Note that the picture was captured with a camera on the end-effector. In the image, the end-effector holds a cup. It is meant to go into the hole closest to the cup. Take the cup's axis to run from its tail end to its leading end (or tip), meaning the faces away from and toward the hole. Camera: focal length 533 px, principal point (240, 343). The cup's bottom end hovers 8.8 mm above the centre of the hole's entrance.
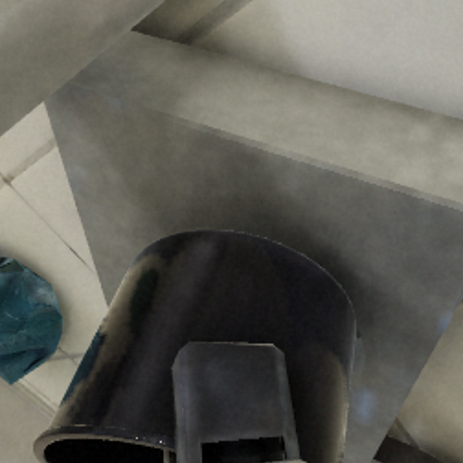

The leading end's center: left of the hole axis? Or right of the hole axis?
Left
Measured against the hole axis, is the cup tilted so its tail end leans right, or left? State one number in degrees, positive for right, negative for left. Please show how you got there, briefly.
Leading end at (241, 305)
10 mm back along its center line: (233, 332)
If it were straight, that would be at (227, 329)
The difference has a component of 7.3 px right
At about 3.36 px/mm, that's 7.3 / 3.36 = 2.2 mm
Its tail end leans asin(2.2 / 10) = 13° that way, so its leading end points left
Answer: 13
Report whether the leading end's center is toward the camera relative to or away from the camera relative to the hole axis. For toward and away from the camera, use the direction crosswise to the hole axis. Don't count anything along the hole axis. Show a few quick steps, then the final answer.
Leading end at (241, 305), hole at (255, 328)
Gap along the axis ≈ 8.8 mm
Pushed straight in, it lands at (253, 286)
Its miss has a component of 35.5 px toward the camera
Scale that way ≈ 1.73 px/mm
Offset = 35.5 / 1.73 = 20.5 mm
Answer: Toward
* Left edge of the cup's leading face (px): (135, 265)
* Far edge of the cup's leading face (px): (215, 352)
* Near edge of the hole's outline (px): (295, 265)
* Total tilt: 13 degrees
